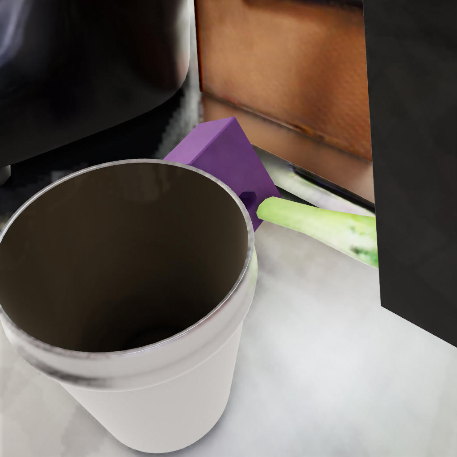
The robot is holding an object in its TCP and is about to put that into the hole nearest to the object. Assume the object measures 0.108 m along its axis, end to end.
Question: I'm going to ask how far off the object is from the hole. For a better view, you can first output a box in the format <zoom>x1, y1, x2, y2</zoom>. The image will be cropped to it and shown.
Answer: <zoom>180, 130, 360, 310</zoom>
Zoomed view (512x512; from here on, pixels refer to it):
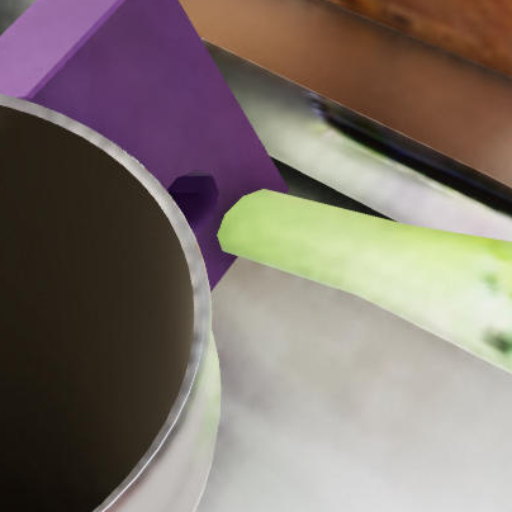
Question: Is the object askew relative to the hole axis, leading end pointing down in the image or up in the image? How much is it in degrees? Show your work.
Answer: Leading end at [242, 219]
30 mm back along its center line: [401, 265]
If it were straight, that would be at [425, 224]
The difference has a component of 41.5 px down in the image
At about 8.54 px/mm, that's 41.5 / 8.54 = 4.9 mm
Its back end leans asin(4.9 / 30) = 9° that way, so its leading end points up in the image
So: 9 degrees up
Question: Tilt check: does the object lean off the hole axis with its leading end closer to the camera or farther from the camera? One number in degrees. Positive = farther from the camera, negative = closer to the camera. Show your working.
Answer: Leading end at [242, 219]
30 mm back along its center line: [401, 265]
If it were straight, that would be at [425, 224]
The difference has a component of 18.2 px closer to the camera
At about 5.15 px/mm, that's 18.2 / 5.15 = 3.5 mm
Its back end leans asin(3.5 / 30) = 7° that way, so its leading end points farther from the camera
So: 7
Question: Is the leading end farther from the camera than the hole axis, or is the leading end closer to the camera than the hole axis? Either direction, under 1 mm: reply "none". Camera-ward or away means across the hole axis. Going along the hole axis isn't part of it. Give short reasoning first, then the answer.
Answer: Leading end at [242, 219], hole at [188, 205]
Gap along the axis ≈ 3.8 mm
Pushed straight in, it lands at [222, 218]
Its miss has a component of 34.3 px farther from the camera
Scale that way ≈ 5.23 px/mm
Offset = 34.3 / 5.23 = 6.6 mm
So: farther
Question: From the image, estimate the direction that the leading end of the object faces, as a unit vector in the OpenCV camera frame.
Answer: [-0.55, -0.22, 0.80]
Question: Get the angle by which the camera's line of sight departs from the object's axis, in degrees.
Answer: 40
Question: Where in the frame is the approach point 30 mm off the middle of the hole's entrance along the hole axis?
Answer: [365, 209]
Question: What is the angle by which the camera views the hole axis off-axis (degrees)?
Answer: 43
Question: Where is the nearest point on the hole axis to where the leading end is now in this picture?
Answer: [207, 206]
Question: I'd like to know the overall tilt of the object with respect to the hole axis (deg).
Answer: 12
